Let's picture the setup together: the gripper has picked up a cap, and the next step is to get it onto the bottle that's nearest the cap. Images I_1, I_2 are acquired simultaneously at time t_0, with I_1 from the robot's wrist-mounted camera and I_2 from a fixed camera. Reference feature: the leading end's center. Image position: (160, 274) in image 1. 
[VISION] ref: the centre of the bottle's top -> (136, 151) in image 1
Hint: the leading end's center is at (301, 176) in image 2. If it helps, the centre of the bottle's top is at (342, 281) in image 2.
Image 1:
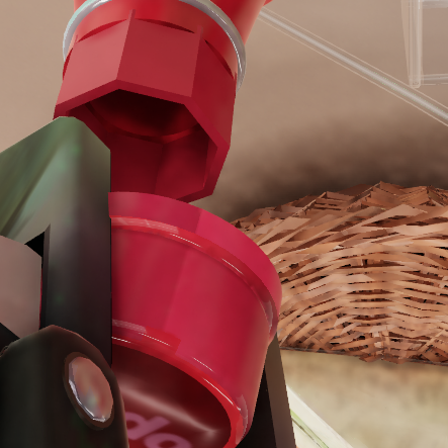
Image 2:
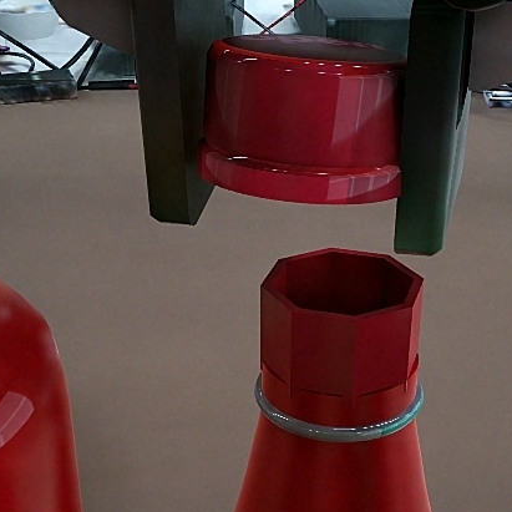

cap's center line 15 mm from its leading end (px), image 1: (124, 385)
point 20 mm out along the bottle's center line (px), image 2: (348, 150)
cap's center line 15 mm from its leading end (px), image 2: (312, 65)
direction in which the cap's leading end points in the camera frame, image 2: [-0.08, 0.92, 0.39]
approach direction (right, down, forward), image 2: [0.00, 0.86, 0.51]
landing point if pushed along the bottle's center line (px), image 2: (299, 282)
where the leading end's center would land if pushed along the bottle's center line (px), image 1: (175, 175)
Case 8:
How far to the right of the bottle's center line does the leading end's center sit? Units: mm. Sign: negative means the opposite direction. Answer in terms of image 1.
5.5
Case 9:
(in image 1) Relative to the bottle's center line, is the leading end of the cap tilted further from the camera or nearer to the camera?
nearer
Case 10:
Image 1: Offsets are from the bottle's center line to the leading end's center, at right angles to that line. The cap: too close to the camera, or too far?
Too far
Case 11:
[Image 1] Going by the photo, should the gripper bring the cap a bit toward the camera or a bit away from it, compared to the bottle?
A bit toward the camera, 3.1 mm.
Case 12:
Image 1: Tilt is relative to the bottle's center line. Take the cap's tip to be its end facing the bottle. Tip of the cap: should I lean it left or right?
Left.
